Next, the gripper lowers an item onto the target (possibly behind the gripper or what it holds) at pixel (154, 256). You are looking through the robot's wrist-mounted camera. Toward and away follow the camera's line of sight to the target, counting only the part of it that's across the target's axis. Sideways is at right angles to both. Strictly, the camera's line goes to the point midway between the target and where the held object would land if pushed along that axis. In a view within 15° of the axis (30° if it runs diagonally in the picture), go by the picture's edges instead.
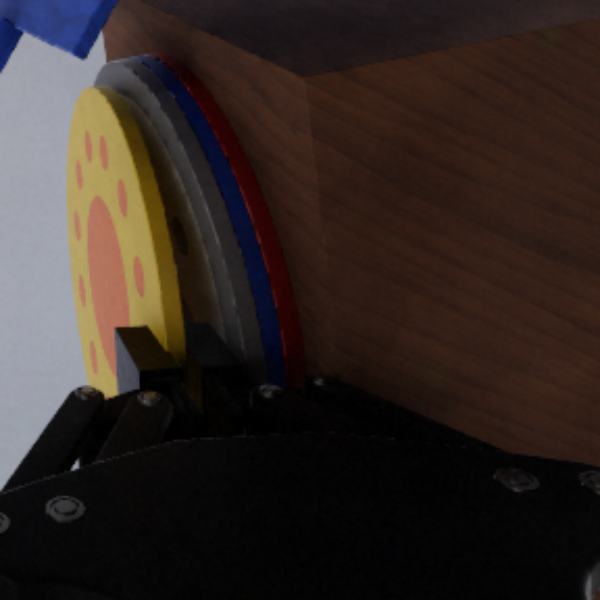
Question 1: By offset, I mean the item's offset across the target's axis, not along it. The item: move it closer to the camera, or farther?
Closer
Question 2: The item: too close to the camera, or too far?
Too far
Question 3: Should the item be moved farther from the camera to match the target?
No
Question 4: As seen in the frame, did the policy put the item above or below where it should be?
Below
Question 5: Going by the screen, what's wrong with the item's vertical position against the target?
It's low
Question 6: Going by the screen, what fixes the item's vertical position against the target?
Bring it higher
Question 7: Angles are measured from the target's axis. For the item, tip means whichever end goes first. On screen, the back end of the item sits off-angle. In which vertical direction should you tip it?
Down
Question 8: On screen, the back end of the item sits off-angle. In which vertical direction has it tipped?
Up
